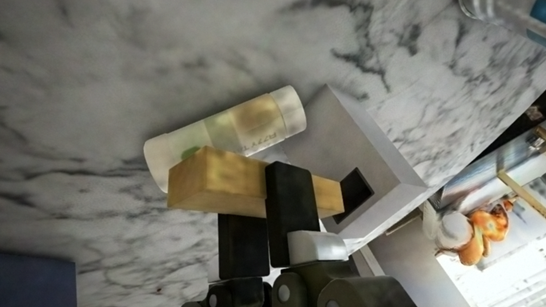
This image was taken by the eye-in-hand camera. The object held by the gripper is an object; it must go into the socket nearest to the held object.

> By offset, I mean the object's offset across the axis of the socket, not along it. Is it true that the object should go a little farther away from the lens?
Yes
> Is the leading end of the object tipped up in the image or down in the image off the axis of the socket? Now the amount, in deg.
5 deg down
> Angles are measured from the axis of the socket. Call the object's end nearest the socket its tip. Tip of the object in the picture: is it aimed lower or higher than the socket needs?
lower
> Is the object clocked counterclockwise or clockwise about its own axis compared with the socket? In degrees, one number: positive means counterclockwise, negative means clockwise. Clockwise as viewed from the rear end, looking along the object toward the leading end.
-21
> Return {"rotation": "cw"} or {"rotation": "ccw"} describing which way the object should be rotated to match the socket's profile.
{"rotation": "ccw"}
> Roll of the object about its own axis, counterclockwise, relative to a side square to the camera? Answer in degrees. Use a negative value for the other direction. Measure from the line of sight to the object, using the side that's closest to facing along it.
23
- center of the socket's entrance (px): (346, 196)
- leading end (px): (322, 203)
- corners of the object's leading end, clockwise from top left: (301, 195), (340, 182), (345, 212), (305, 223)
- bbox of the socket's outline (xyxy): [324, 169, 372, 222]
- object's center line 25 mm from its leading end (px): (287, 196)
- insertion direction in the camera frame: [0.70, 0.14, 0.70]
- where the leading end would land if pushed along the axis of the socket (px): (355, 205)
